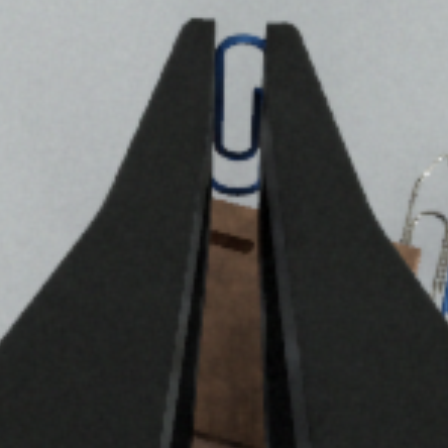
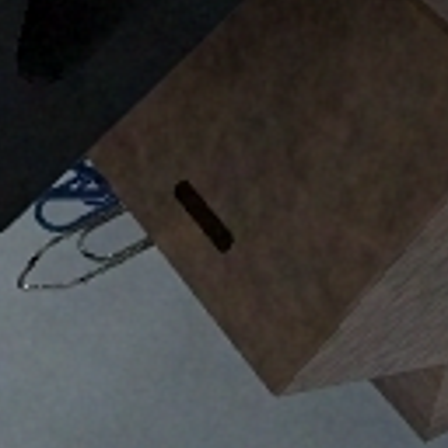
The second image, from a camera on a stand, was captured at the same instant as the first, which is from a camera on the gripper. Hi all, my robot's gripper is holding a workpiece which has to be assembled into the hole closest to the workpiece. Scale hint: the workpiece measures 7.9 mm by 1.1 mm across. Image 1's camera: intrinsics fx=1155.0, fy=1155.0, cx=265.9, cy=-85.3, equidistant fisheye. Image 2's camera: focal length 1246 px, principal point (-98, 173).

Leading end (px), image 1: (234, 194)
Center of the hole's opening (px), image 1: (221, 239)
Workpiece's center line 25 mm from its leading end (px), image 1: (239, 54)
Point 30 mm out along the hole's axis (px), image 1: (225, 78)
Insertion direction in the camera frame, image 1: [-0.05, 0.82, 0.57]
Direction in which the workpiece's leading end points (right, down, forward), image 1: [-0.04, 0.78, 0.63]
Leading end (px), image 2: (101, 178)
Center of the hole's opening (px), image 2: (203, 215)
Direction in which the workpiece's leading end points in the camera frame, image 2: [0.80, 0.03, 0.60]
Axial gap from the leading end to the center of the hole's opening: 13.9 mm
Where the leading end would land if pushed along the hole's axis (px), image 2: (204, 173)
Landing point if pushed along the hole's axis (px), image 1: (232, 262)

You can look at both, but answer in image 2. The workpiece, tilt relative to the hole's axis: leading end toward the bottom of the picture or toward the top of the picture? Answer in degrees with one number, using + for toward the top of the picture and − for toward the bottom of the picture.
-3

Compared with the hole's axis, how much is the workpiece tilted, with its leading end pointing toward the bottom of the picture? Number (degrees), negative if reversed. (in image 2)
+3

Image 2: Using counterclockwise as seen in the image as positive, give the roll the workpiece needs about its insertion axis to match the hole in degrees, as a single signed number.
-14

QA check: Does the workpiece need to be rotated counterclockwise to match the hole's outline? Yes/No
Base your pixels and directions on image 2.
No

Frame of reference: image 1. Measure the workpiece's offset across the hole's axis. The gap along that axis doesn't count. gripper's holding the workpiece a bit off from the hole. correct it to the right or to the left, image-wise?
to the left

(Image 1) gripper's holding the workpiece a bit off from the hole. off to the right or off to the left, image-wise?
to the right
